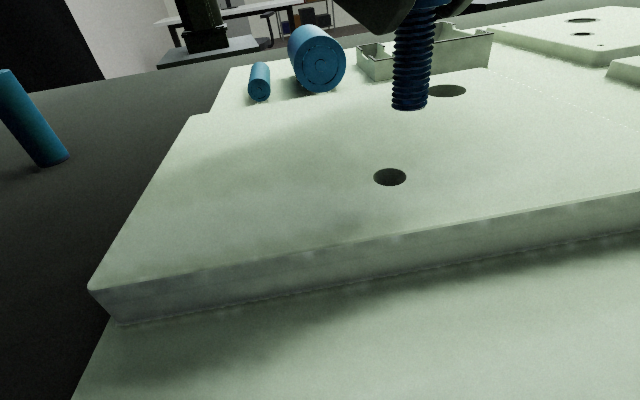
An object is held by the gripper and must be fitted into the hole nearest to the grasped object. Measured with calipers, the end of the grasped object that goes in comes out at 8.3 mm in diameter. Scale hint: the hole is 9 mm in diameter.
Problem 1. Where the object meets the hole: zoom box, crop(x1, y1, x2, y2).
crop(300, 0, 570, 270)
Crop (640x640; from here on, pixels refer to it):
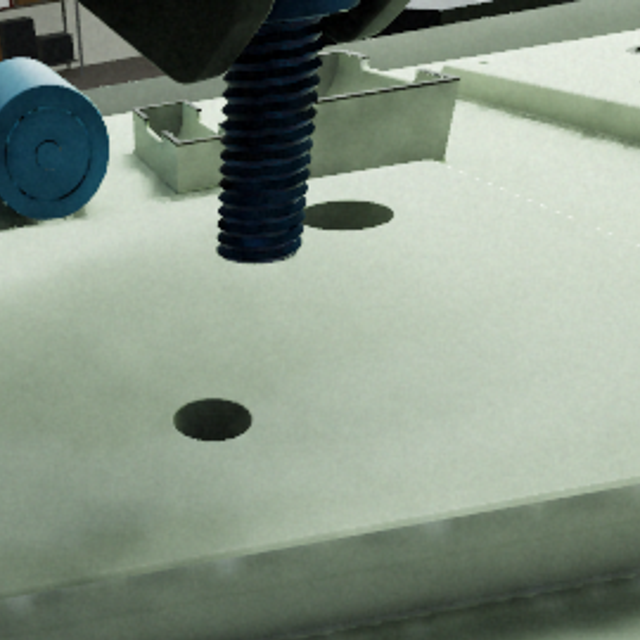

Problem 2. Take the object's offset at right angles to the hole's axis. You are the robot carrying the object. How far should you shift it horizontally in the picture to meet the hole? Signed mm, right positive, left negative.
-4 mm

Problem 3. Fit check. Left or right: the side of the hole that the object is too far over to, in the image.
Right

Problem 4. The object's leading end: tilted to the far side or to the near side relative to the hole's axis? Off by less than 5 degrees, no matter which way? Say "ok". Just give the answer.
ok

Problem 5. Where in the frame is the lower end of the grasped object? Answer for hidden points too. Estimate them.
(258, 250)

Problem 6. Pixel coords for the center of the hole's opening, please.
(212, 418)

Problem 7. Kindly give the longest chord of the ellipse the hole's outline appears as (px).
78 px

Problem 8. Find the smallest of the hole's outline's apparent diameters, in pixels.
42 px

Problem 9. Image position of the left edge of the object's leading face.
(215, 251)

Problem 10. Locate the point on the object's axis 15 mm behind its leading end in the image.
(270, 83)

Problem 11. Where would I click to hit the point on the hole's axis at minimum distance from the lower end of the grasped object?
(215, 253)

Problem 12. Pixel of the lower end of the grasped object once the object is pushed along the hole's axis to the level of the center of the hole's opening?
(248, 418)

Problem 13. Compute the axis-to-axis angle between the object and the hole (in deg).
1 degree
